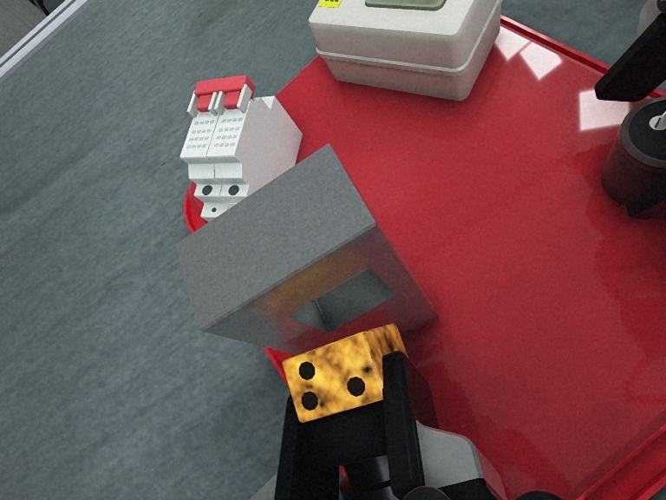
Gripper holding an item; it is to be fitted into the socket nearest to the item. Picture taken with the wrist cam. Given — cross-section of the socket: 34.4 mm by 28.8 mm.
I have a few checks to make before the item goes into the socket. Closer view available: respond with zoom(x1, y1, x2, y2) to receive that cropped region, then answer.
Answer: zoom(90, 170, 420, 500)
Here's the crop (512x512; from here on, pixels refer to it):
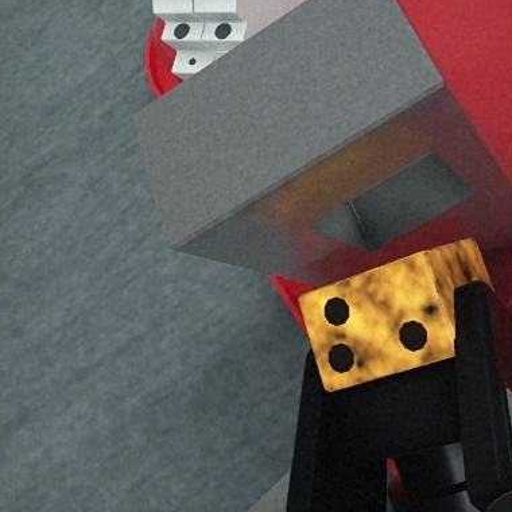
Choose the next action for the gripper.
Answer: Tilt the item's rear end 6° right and 15° to the near side, pivoting on its leading end. Roll it 9° clockwise, as seen from its rear end. Move the item 6 mm right and 1 mm to the near side. Then slide it straight in.
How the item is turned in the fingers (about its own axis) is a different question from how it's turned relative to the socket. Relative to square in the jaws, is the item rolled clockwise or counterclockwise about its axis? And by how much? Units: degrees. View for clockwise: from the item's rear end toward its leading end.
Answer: 0°
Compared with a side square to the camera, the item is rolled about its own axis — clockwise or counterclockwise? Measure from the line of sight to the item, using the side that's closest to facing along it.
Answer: Counterclockwise
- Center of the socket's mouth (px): (397, 208)
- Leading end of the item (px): (392, 264)
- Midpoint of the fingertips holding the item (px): (414, 334)
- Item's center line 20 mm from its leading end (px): (425, 361)
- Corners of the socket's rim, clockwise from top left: (304, 225), (433, 149), (475, 193), (370, 253)
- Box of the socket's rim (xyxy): [304, 149, 475, 253]
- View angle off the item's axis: 89°
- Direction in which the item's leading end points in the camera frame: [-0.32, -0.92, 0.24]
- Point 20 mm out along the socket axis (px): (439, 294)
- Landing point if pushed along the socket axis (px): (373, 222)
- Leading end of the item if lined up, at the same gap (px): (418, 249)
